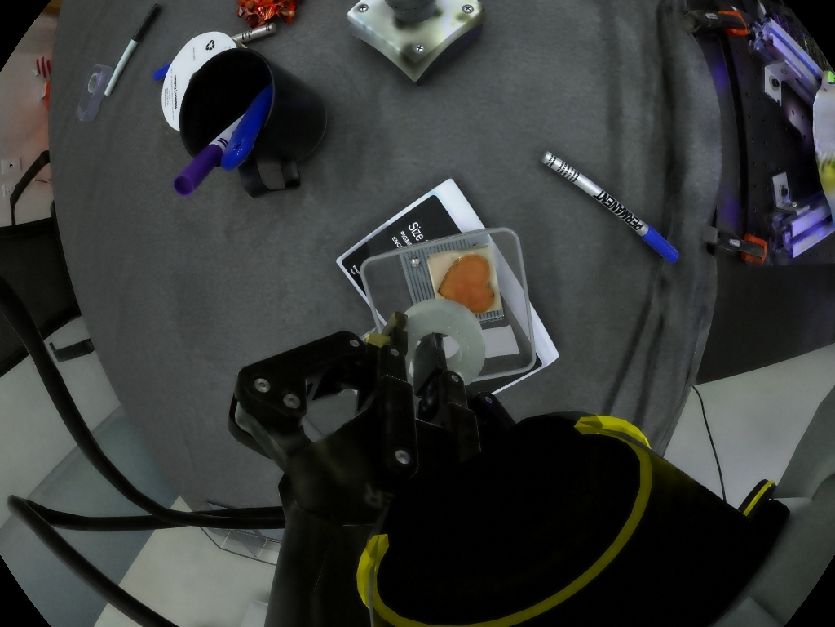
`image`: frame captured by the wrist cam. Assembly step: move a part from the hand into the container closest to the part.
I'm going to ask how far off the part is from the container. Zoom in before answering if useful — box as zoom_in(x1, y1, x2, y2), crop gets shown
zoom_in(320, 130, 650, 460)
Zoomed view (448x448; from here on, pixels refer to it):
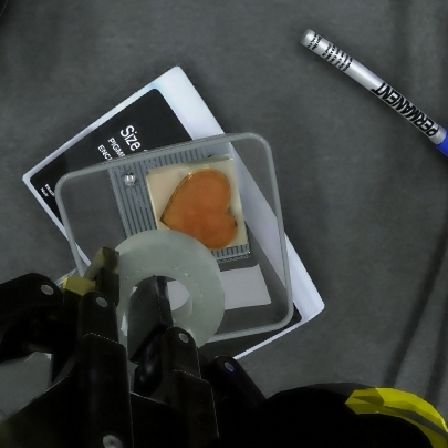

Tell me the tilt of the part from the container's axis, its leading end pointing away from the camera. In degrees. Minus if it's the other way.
1

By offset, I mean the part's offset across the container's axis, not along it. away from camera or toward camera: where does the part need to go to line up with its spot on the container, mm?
toward camera, 9.7 mm

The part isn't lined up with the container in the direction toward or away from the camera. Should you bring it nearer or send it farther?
Nearer

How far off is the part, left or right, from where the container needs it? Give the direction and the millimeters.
7.5 mm left

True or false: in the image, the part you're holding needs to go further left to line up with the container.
False

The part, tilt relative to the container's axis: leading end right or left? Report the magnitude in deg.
0°

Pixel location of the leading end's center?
(161, 285)

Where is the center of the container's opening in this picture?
(180, 256)

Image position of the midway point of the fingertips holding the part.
(123, 277)

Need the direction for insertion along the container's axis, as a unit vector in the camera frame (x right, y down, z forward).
[0.10, -0.38, 0.92]

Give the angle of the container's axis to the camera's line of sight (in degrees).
23°

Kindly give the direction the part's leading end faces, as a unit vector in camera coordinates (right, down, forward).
[0.10, -0.37, 0.92]

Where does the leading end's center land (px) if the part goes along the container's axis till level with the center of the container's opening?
(163, 274)

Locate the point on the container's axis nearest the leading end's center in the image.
(180, 267)
